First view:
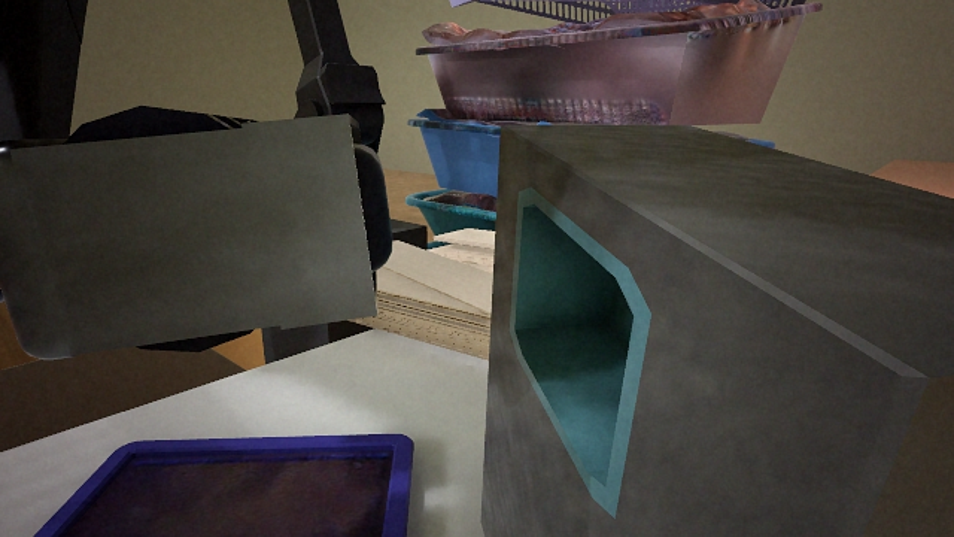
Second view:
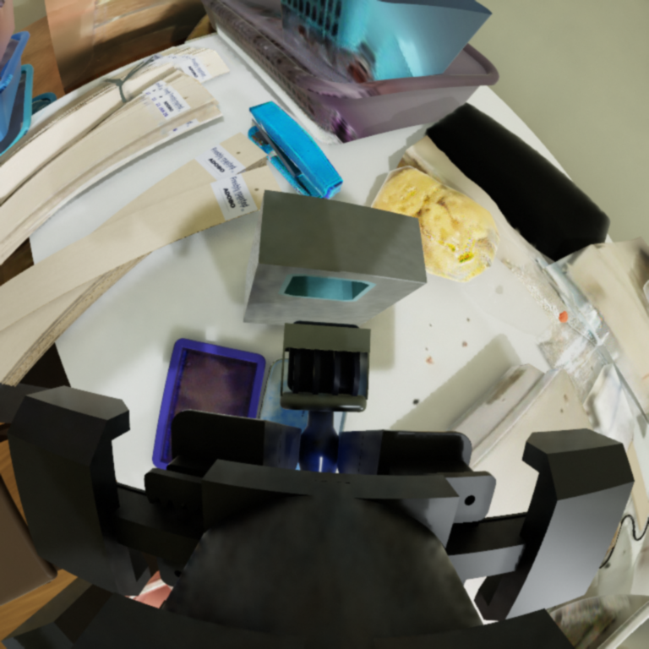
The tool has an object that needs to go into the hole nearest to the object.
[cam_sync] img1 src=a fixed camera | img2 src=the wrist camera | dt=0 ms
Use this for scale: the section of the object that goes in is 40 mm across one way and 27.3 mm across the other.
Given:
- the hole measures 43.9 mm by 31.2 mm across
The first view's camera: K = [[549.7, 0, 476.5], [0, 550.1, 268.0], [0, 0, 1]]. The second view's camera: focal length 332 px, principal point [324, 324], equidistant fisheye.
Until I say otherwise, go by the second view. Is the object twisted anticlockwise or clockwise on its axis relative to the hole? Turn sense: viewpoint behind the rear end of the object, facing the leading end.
anticlockwise
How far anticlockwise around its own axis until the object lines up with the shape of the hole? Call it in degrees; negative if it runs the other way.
-10
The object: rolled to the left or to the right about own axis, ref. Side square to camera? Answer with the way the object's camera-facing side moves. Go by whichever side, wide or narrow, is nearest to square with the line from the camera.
right
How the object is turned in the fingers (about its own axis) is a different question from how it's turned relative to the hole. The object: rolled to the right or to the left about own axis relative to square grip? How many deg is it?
right, 6 degrees
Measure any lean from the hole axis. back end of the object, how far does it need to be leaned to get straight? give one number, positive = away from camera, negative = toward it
-5°
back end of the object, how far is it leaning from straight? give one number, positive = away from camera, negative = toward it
+5°
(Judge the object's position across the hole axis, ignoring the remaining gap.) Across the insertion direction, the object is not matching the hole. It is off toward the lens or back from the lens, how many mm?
Toward the lens, 21.3 mm.
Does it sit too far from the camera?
No.
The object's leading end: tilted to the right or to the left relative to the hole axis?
right
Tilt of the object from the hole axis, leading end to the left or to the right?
right
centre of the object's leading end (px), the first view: [386, 197]
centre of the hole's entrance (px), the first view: [557, 324]
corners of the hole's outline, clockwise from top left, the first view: [524, 194], [637, 297], [603, 501], [513, 339]
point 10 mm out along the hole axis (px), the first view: [498, 329]
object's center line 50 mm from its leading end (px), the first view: [13, 239]
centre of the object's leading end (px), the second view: [325, 323]
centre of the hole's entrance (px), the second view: [325, 289]
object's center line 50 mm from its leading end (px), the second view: [320, 425]
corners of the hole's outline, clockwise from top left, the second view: [293, 274], [371, 283], [350, 300], [283, 294]
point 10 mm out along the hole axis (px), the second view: [325, 305]
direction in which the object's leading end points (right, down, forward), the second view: [0.05, -0.98, 0.17]
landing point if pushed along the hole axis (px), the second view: [325, 274]
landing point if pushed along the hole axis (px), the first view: [555, 192]
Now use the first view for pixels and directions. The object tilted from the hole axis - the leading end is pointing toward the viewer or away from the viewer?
toward
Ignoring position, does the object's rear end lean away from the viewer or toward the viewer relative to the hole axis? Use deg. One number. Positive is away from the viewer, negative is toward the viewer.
4
